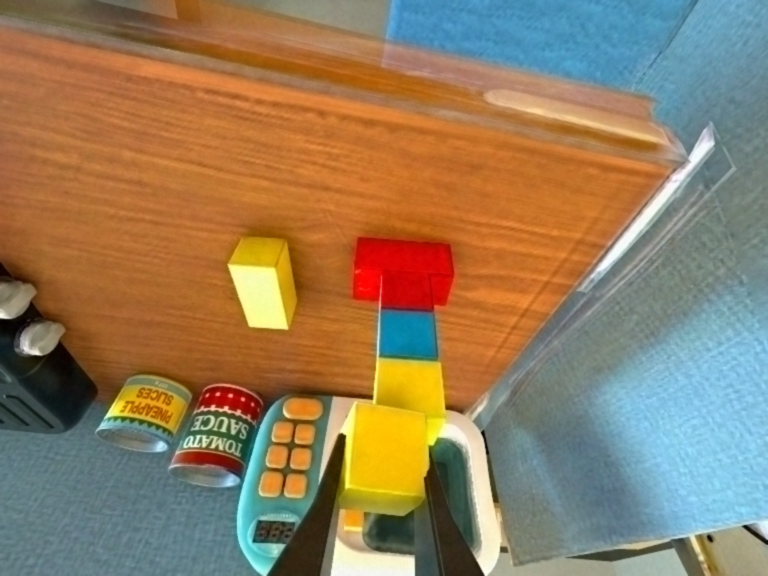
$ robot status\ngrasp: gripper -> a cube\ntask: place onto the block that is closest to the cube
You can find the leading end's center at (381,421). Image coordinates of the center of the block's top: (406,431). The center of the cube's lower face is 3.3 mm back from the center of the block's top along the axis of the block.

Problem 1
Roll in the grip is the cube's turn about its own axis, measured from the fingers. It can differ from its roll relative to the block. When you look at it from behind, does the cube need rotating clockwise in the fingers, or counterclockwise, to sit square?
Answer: counterclockwise
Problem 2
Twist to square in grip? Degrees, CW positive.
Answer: -12°
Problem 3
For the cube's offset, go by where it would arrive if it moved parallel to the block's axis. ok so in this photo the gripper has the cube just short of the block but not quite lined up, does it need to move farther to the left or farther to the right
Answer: farther to the right
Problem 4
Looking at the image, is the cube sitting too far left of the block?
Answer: Yes
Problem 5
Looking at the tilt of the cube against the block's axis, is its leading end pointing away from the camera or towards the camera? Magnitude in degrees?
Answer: towards, 1 degree
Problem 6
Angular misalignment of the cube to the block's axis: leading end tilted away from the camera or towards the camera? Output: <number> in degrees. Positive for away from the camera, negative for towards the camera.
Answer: -1
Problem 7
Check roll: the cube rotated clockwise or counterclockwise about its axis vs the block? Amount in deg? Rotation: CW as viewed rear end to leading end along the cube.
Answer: clockwise, 12 degrees
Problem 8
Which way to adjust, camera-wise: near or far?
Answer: Far.
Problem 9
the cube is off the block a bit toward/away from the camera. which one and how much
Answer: toward, 17.0 mm
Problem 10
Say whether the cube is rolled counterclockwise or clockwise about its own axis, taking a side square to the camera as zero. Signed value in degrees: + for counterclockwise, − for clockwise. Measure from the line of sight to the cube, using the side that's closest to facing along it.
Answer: -15
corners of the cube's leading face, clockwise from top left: (355,399), (428,412), (403,439), (340,430)
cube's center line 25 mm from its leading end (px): (378,489)
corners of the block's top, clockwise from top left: (373,414), (447,419), (434,446), (370,442)
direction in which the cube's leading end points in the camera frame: [0.04, -0.71, 0.70]
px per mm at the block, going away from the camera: 0.9
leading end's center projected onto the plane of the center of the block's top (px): (382,413)
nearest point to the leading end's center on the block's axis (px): (406,439)
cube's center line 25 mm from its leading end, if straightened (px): (378,489)
